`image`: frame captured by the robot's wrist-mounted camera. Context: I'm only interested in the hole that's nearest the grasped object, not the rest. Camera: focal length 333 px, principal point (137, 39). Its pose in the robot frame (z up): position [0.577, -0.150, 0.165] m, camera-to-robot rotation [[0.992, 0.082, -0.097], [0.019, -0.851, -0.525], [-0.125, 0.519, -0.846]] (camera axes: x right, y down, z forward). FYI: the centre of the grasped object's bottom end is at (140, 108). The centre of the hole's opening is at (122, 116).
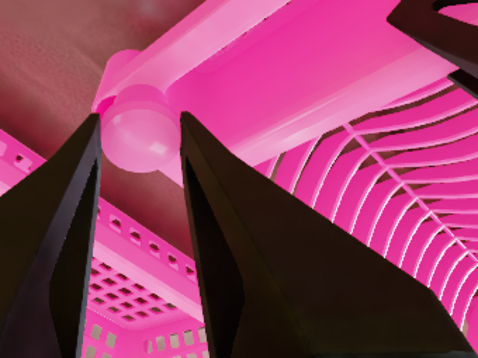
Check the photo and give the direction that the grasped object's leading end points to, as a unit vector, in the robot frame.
[-0.11, -0.15, -0.98]

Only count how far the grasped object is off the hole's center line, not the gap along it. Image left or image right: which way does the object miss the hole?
Image right

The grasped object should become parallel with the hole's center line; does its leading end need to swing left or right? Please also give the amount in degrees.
5.3 degrees right

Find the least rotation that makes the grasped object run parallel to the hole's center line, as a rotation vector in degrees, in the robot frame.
[8, -6, 0]

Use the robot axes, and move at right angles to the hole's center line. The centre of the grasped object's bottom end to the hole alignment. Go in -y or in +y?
-y

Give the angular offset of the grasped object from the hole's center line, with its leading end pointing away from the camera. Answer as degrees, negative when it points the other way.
+9.3

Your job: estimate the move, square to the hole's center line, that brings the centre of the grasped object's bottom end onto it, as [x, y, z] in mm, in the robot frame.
[-8.1, -11.2, 0.0]

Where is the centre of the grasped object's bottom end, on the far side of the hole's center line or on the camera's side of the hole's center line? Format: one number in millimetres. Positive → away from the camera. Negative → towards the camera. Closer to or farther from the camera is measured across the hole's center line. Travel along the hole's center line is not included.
-12.2

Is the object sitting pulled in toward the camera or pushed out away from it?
Pulled in toward the camera, 12.2 mm.

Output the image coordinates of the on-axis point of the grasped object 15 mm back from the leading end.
(140, 132)

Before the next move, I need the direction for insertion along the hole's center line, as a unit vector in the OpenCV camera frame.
[0.13, -0.52, 0.85]

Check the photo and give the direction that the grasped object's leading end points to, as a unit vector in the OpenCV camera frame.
[0.01, -0.39, 0.92]

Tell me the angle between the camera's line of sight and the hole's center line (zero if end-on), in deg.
45.6

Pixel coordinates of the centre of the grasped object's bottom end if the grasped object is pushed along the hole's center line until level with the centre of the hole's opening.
(142, 98)
